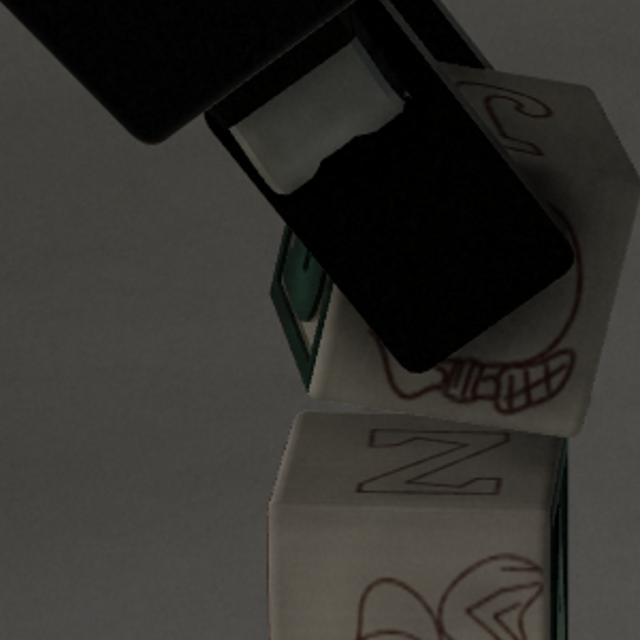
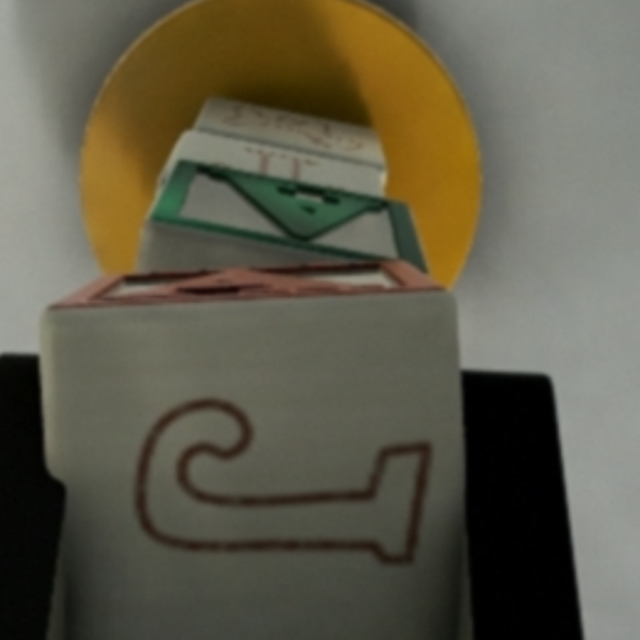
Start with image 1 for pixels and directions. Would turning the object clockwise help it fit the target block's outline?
Yes.

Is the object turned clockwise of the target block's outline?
No.

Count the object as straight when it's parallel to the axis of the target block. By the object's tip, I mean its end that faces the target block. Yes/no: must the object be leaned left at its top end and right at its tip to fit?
yes

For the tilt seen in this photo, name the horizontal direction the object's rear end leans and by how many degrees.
Right, 13.1°
